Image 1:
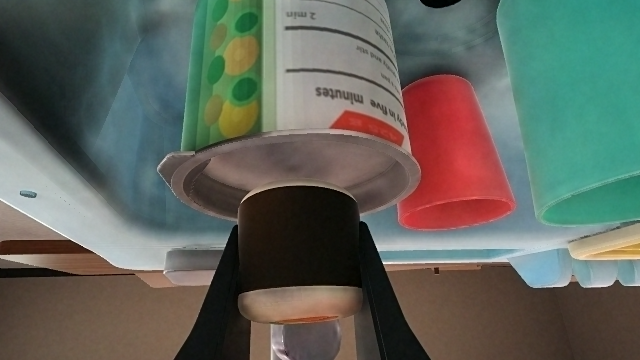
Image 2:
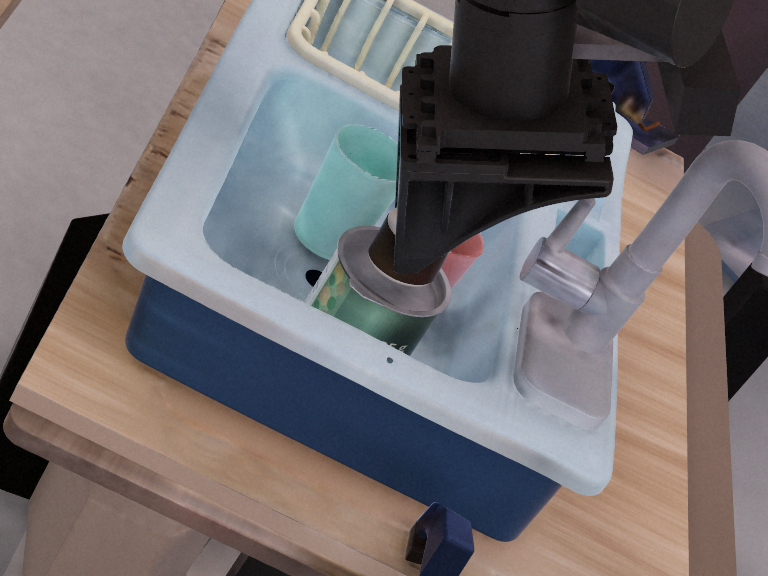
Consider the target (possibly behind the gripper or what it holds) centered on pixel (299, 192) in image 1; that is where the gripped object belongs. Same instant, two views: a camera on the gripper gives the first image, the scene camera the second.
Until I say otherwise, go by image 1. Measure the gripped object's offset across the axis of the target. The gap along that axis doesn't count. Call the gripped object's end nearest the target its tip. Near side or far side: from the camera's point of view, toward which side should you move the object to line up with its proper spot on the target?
Near side

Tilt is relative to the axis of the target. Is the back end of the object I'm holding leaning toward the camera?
Yes.

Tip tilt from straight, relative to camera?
3° away from the camera.
